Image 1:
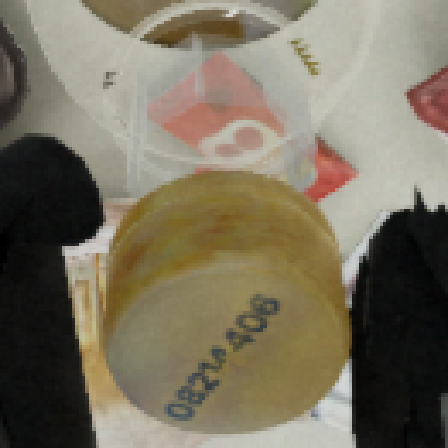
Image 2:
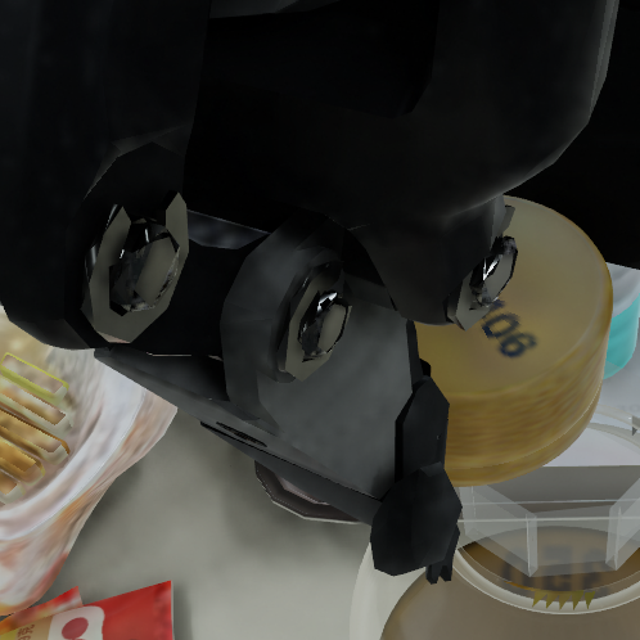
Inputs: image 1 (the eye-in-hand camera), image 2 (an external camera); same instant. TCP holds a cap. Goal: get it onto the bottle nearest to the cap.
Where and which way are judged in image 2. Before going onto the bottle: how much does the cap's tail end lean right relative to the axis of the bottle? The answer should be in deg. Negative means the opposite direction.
3.0
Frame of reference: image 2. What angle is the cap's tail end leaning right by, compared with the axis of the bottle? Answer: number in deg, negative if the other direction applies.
3.0
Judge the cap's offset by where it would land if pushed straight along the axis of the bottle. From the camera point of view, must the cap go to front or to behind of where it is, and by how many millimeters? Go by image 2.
To front, 5.7 mm
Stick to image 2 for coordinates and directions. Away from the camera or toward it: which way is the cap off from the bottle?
away
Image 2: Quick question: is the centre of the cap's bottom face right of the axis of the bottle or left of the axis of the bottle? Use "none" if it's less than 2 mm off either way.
Left
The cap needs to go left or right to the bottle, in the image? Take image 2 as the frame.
Right
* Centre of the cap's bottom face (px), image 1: [223, 263]
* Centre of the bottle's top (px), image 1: [221, 170]
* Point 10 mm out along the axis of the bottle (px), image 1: [224, 224]
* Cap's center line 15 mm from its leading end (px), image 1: [227, 346]
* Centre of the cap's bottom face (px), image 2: [461, 380]
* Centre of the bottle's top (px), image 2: [559, 435]
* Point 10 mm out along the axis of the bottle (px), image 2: [561, 384]
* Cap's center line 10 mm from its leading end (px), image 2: [461, 330]
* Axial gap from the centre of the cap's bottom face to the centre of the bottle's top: 4.0 mm
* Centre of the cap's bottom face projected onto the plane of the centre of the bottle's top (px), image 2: [462, 400]
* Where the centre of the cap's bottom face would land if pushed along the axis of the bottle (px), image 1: [222, 242]
